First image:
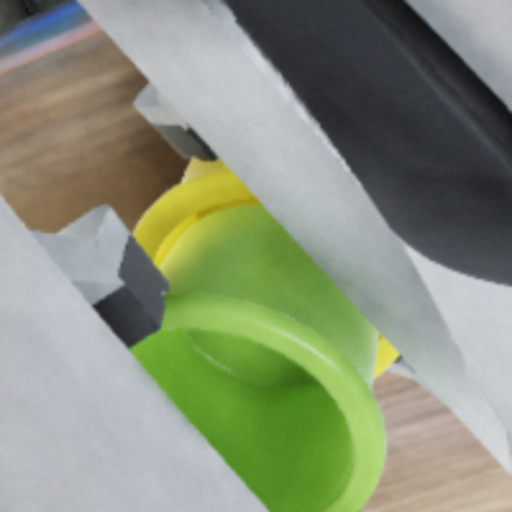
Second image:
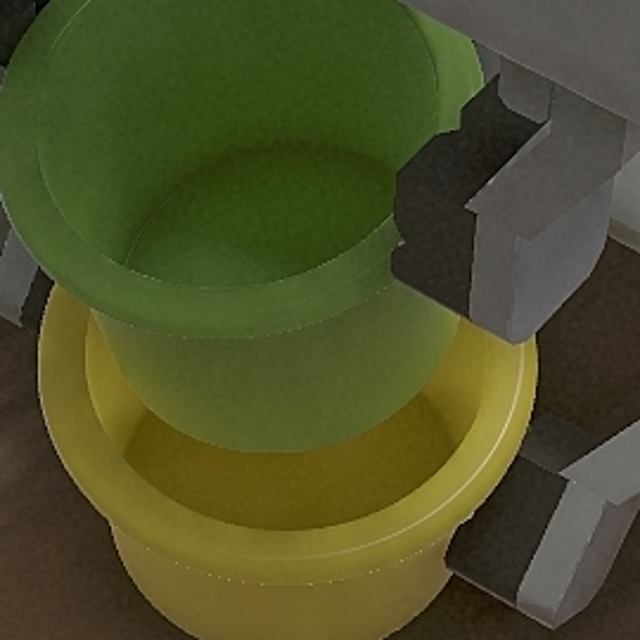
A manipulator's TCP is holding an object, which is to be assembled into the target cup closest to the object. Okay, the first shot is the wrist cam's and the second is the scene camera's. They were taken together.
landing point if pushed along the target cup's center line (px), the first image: (274, 284)
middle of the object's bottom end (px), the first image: (271, 299)
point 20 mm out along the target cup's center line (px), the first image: (255, 373)
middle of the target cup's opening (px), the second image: (287, 349)
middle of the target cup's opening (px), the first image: (269, 300)
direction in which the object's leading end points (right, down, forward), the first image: [0.25, -0.44, 0.87]

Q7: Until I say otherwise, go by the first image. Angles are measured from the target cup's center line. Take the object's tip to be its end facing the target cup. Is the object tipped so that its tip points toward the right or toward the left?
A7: Its tip points toward the right.

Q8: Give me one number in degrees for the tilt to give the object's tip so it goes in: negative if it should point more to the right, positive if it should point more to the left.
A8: +7°
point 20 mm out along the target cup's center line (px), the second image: (284, 256)
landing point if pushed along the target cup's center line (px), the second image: (285, 317)
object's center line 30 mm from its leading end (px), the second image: (245, 149)
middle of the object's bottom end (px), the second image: (284, 297)
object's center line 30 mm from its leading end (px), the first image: (229, 408)

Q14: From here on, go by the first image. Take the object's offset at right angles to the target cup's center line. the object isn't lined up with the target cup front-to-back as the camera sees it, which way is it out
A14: forward, toward the camera

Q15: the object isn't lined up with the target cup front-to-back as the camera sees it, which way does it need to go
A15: back, away from the camera

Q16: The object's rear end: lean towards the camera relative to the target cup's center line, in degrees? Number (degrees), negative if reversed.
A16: 2
